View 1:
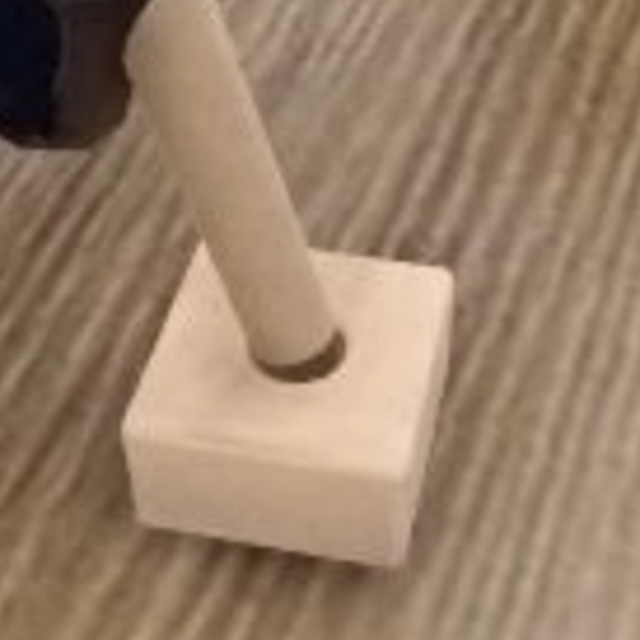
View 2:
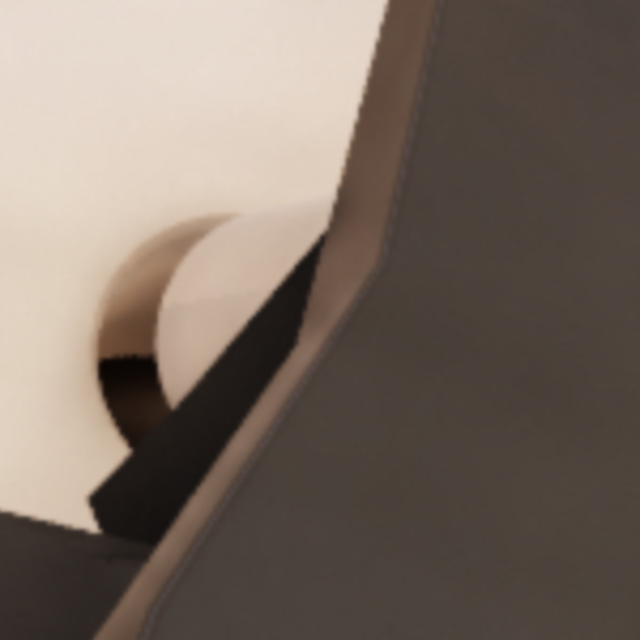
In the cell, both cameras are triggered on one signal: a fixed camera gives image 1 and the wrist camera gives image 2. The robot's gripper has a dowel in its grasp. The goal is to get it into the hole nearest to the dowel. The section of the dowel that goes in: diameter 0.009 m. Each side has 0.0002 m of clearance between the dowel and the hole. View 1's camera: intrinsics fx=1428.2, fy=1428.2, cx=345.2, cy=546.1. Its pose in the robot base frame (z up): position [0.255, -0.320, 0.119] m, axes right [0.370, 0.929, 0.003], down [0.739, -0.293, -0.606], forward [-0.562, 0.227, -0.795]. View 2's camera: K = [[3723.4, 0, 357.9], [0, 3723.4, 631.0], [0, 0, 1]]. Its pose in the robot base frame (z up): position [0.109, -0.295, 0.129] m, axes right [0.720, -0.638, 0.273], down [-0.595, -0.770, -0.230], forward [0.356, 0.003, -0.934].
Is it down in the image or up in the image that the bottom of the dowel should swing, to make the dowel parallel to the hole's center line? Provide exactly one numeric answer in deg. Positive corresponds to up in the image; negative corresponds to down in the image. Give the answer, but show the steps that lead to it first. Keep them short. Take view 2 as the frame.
Bottom at (285, 346)
10 mm back along its center line: (389, 328)
If it were straight, that would be at (370, 246)
The difference has a component of 77.2 px down in the image
At about 31.55 px/mm, that's 77.2 / 31.55 = 2.4 mm
Its rear end leans asin(2.4 / 10) = 14° that way, so its bottom points up in the image
=> -14
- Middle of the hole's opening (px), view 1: (297, 344)
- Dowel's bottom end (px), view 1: (292, 334)
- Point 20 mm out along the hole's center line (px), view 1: (292, 186)
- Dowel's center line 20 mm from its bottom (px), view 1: (231, 175)
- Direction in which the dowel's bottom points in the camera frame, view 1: [0.25, 0.60, 0.76]
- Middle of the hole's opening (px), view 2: (245, 358)
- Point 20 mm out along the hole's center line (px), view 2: (419, 146)
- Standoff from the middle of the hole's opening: 2.1 mm
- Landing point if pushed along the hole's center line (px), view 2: (269, 365)
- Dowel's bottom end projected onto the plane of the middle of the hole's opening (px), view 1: (293, 349)
